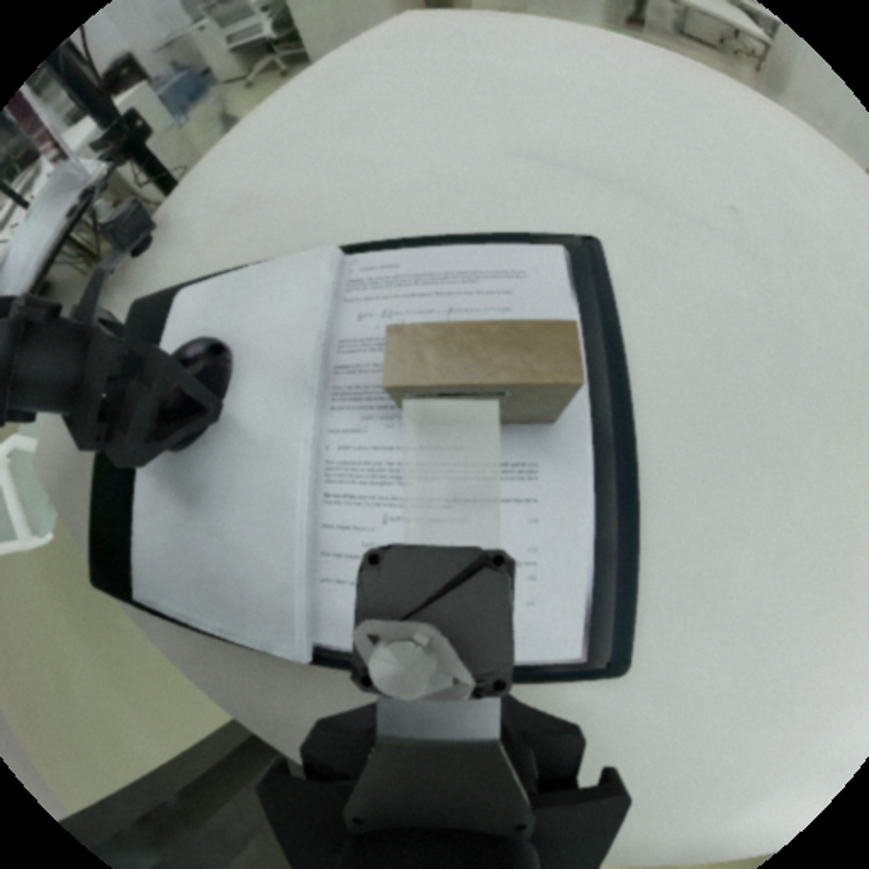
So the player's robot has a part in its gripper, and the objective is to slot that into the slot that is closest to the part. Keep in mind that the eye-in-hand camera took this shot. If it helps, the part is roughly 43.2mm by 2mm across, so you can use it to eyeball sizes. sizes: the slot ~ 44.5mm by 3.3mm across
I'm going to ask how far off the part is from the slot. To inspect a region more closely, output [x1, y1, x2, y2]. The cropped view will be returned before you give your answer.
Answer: [290, 340, 530, 580]
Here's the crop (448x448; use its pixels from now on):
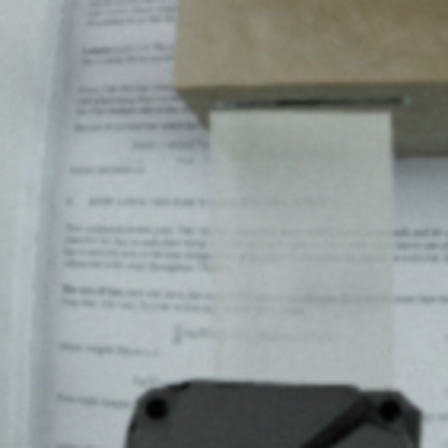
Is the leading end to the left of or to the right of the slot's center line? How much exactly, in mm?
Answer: 3 mm left
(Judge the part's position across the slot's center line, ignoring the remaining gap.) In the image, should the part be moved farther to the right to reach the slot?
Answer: Yes
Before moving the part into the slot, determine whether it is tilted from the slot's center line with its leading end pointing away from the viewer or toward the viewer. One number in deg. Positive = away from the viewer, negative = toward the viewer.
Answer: -8
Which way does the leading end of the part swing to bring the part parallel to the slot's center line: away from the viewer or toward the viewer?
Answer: away
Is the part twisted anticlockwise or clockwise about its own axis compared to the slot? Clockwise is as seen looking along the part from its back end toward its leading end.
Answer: clockwise
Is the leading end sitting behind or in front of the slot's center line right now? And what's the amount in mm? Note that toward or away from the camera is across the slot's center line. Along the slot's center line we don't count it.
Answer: Can't tell exactly from this view: somewhere between 12 mm in front and 1 mm in front. A closer look or another angle would help.
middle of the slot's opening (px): [311, 102]
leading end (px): [301, 112]
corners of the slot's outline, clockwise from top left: [221, 102], [403, 98], [402, 103], [223, 107]
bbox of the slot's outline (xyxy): [221, 98, 403, 107]
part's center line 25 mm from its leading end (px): [302, 218]
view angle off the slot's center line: 72°
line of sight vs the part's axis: 81°
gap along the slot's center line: 4 mm
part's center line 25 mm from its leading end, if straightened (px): [300, 216]
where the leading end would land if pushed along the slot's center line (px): [301, 95]
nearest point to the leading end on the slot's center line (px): [311, 118]
